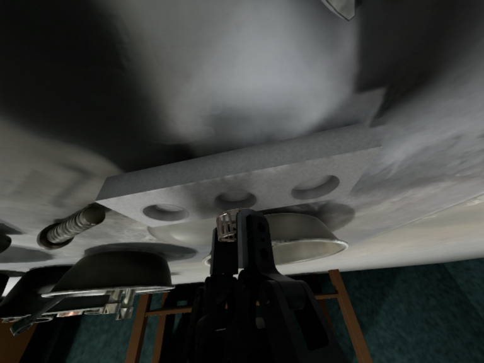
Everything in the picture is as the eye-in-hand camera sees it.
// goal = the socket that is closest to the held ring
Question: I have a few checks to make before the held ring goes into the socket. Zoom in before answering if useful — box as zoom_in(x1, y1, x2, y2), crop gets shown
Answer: zoom_in(180, 160, 280, 260)
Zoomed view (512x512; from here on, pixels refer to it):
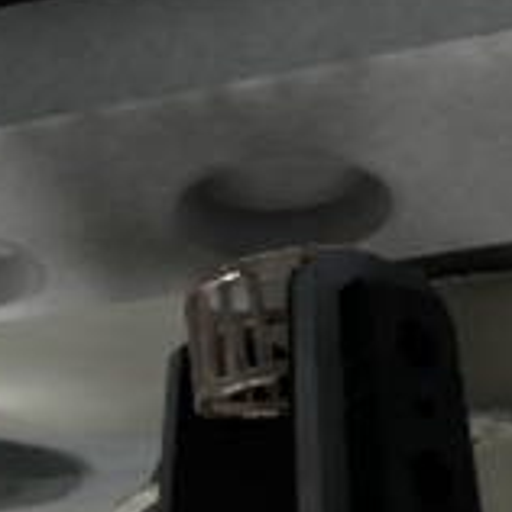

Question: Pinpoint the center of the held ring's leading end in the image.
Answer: (284, 282)

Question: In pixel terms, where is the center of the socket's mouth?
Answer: (283, 214)

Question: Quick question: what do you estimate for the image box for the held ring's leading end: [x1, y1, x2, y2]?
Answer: [183, 244, 383, 314]

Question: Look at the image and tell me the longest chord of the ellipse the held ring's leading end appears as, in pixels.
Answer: 203

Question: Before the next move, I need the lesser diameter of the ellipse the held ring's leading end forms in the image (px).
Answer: 61

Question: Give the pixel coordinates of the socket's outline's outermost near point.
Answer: (280, 157)

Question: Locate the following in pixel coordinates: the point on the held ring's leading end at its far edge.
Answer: (285, 310)

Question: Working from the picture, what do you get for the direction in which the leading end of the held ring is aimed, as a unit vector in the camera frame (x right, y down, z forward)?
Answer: [-0.18, -0.86, 0.48]

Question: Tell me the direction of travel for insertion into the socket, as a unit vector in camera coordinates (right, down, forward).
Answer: [-0.08, -0.82, 0.56]

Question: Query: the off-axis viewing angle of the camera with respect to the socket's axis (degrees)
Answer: 63

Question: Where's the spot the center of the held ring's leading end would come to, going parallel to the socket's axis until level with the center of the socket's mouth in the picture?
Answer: (281, 219)

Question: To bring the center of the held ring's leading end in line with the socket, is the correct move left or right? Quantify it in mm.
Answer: 0 mm

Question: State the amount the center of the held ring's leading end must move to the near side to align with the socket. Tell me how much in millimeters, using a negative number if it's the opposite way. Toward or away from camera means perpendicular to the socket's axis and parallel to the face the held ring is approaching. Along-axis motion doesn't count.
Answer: +2

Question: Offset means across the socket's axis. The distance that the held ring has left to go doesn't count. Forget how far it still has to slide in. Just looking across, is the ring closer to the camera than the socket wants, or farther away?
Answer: farther away

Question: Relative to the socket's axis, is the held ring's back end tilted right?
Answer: yes

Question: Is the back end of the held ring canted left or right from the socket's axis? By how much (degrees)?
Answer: 6° right

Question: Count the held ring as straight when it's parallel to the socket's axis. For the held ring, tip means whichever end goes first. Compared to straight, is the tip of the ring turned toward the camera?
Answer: Yes

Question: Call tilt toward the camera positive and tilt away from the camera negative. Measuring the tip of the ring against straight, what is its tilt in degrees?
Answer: +5°
